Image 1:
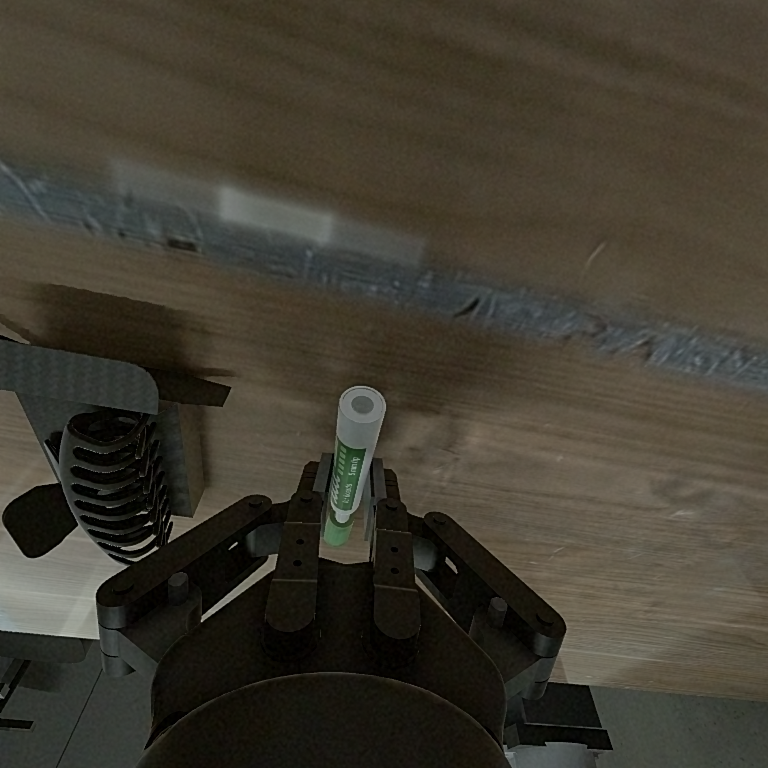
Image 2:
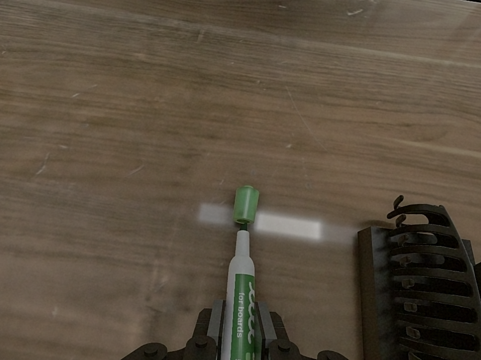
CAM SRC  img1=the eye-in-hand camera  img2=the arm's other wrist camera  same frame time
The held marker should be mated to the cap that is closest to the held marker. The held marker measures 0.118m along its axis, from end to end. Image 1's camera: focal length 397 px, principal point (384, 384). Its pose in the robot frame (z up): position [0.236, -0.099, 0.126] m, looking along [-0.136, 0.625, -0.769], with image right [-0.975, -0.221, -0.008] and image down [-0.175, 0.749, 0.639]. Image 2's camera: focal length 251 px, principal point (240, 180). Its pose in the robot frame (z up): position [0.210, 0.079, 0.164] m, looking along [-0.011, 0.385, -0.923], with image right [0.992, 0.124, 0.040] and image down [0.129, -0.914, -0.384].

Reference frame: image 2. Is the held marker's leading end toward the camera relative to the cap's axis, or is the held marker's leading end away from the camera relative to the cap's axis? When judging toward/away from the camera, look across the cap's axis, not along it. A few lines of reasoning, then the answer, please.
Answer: Image 2: leading end at (244, 222), cap at (243, 221)
Image 1: leading end at (340, 521), cap at (342, 515)
Let g be the gap along the axis, d the offset away from image 2's camera, and s the offset to the right in image 2
s ≈ 1.3 mm
In image 2 it looks 1.0 mm out along the axis: 0.97 g + 0.24 d = 1.0
In image 1 it looks -3.4 mm out along the axis: 0.53 g + 0.83 d - 0.19 s = -3.4
Solving: g = 2.3 mm, d = -5.3 mm
=> Toward
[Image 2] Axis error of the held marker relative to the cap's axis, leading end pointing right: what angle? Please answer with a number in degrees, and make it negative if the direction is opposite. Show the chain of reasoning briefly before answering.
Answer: Leading end at (244, 222)
50 mm back along its center line: (241, 303)
If it were straight, that would be at (233, 302)
The difference has a component of 8.3 px right
At about 1.69 px/mm, that's 8.3 / 1.69 = 4.9 mm
Its back end leans asin(4.9 / 50) = 6° that way, so its leading end points left
=> -6
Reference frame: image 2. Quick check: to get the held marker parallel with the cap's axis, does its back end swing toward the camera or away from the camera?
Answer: Away
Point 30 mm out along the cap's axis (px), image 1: (351, 488)
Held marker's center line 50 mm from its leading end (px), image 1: (346, 484)
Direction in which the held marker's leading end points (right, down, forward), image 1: [-0.15, 0.64, 0.75]
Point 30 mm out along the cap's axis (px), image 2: (236, 265)
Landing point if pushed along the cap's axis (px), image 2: (245, 219)
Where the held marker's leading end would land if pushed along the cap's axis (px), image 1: (339, 523)
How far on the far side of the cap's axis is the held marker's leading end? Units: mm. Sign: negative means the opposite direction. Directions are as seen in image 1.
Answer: -5.5
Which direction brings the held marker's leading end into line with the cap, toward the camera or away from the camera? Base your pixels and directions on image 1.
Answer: Away
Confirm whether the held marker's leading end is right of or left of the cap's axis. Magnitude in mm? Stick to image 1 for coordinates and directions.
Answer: 0.0 mm
